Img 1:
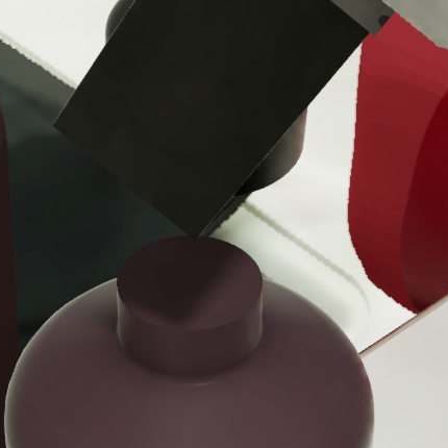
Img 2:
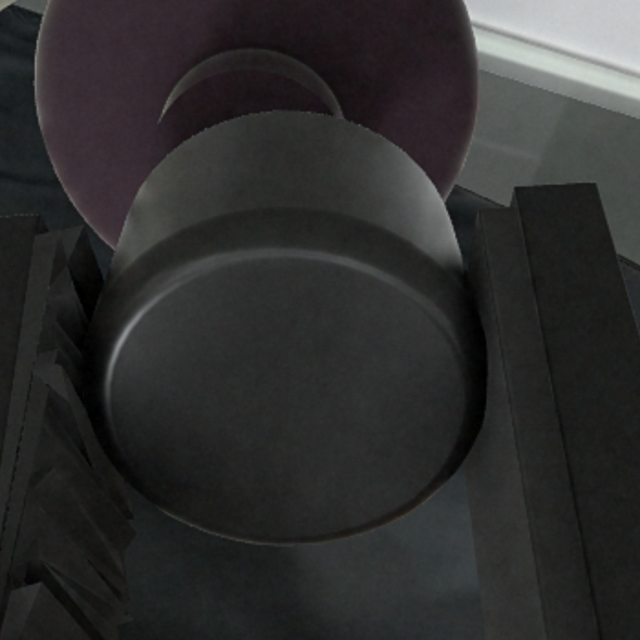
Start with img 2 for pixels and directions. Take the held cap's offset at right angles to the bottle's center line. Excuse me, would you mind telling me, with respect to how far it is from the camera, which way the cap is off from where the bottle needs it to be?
Too near the camera
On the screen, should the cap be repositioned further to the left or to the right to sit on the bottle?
It should be repositioned further to the left.
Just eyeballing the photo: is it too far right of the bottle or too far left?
It's too far right.
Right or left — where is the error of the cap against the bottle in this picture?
Right
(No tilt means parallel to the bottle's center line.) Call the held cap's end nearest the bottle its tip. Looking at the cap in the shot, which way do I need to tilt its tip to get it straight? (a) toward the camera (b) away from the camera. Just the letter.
b
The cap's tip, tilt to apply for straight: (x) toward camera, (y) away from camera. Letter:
y
